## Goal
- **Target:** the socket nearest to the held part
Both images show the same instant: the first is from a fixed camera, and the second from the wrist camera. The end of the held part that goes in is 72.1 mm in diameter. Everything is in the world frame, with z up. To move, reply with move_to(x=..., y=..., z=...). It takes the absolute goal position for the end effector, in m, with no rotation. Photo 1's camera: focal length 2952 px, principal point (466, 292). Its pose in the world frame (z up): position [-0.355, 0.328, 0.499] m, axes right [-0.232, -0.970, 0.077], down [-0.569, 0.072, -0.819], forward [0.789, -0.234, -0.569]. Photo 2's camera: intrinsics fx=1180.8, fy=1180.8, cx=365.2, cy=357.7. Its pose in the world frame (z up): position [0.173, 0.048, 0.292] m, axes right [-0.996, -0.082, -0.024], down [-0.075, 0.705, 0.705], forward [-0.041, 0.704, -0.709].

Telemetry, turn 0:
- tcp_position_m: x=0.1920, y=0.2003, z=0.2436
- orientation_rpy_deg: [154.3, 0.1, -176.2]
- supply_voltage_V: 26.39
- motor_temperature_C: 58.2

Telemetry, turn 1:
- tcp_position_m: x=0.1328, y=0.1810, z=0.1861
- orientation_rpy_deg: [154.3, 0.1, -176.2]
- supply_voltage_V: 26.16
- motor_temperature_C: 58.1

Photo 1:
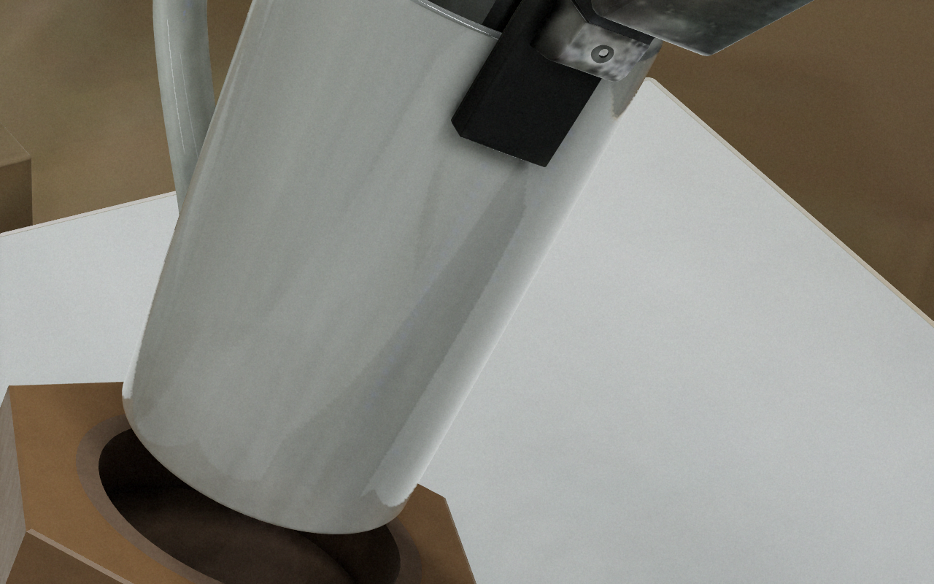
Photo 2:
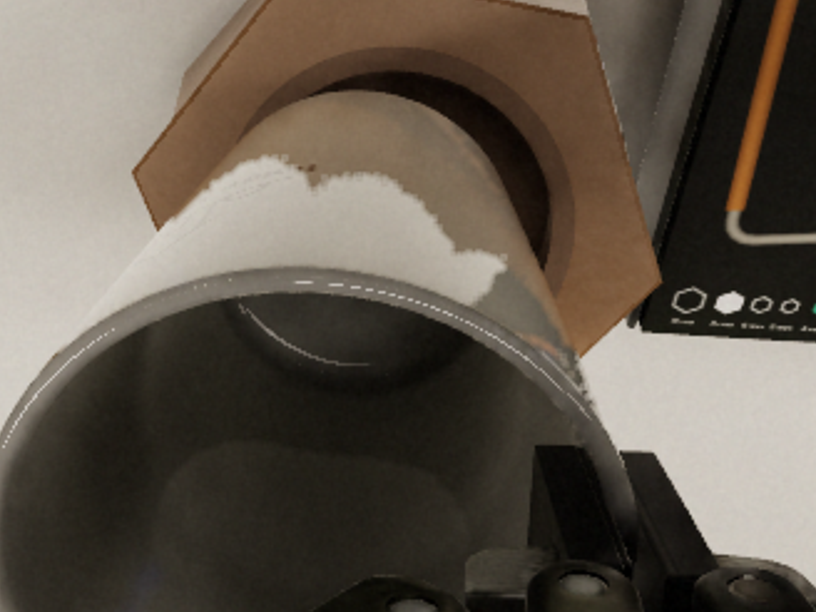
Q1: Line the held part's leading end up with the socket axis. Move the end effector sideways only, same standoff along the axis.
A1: move_to(x=0.1258, y=0.1805, z=0.1867)
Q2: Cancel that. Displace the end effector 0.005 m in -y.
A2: move_to(x=0.1328, y=0.1760, z=0.1861)
